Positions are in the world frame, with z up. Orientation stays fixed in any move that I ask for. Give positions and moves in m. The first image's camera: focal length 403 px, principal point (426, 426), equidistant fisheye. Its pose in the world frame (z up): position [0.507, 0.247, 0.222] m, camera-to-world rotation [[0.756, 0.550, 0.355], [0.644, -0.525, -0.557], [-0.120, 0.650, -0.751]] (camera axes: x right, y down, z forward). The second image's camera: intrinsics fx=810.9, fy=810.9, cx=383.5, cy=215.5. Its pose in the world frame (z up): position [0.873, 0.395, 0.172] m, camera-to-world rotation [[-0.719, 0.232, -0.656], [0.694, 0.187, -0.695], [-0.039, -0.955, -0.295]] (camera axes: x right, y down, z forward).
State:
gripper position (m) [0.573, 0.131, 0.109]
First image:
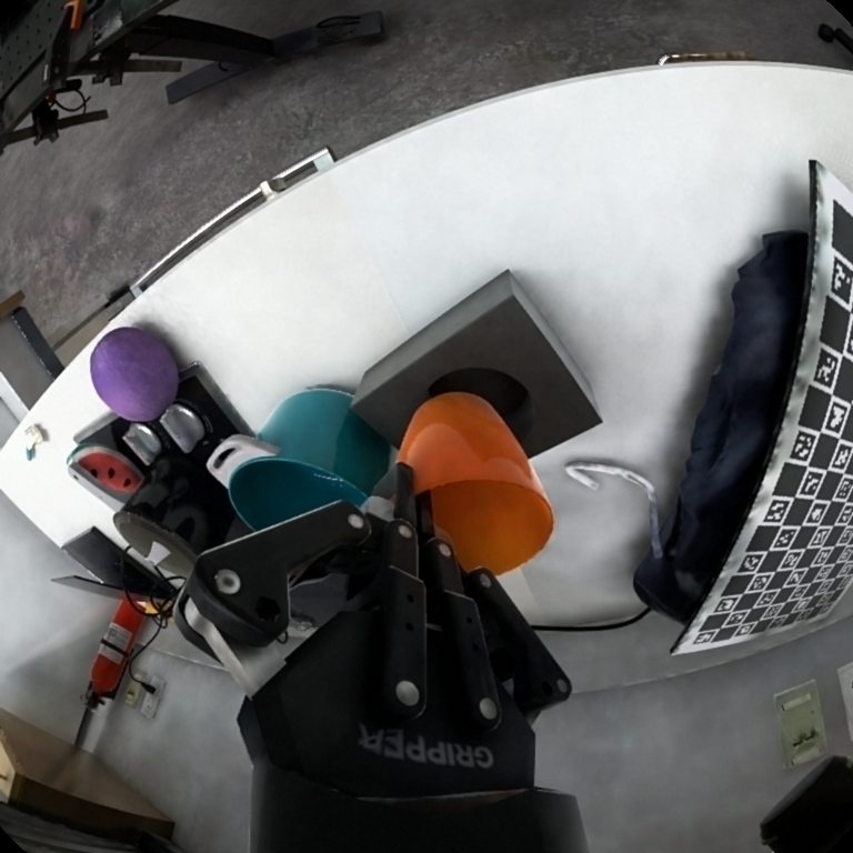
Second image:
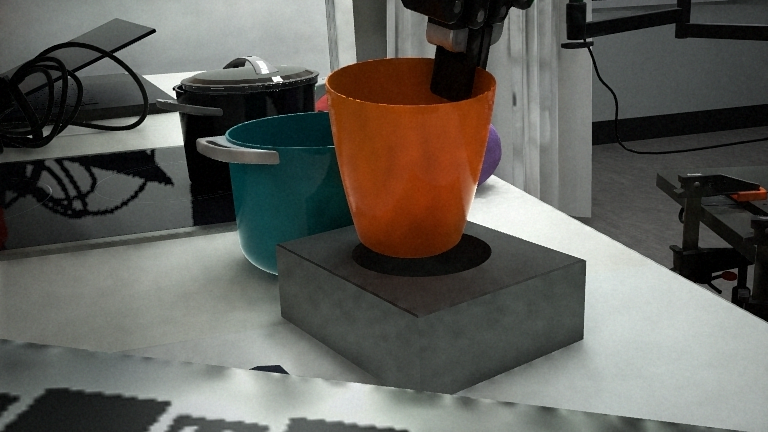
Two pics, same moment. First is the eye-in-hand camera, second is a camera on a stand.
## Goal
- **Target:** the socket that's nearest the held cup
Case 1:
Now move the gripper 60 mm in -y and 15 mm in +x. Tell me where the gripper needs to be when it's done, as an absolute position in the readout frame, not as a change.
[0.588, 0.071, 0.109]

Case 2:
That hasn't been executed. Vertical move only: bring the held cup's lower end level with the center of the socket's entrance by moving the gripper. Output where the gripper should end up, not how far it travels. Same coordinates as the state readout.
[0.573, 0.131, 0.105]
